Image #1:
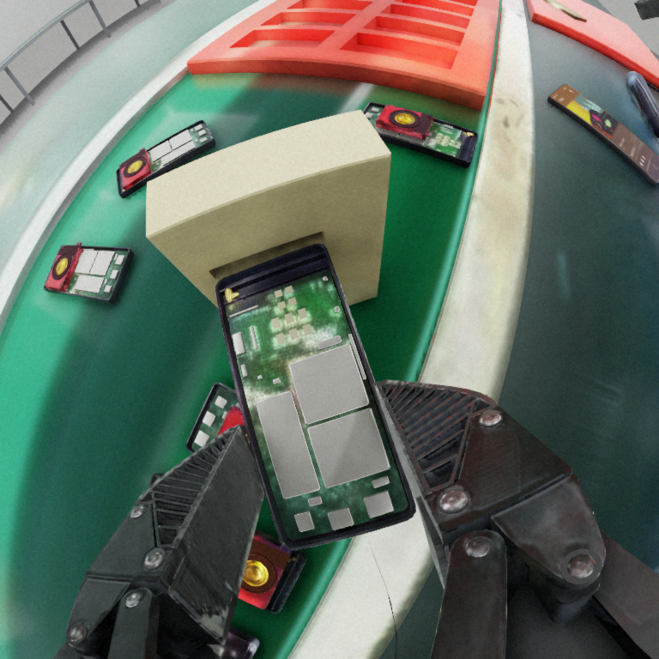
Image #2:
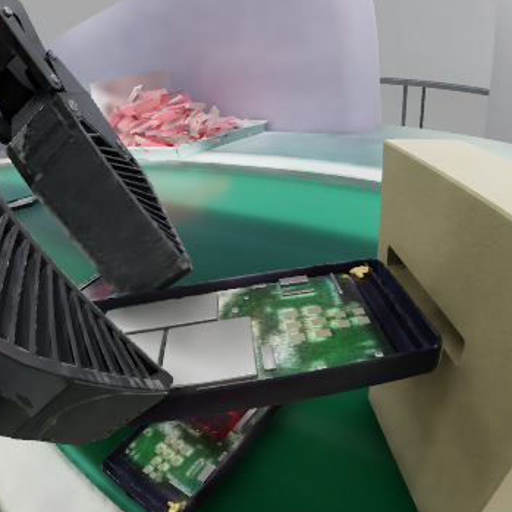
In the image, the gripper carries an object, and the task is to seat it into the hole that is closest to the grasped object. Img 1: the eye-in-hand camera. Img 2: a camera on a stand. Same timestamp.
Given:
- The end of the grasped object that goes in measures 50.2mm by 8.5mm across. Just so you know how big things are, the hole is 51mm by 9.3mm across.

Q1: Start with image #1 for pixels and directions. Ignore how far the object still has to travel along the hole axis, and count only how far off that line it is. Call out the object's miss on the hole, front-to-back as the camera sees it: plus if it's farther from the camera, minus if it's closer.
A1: +2.3 mm

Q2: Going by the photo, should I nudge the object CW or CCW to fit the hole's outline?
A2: Nudge it 3° CW.

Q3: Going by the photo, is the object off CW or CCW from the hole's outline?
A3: It's off 3° CCW.
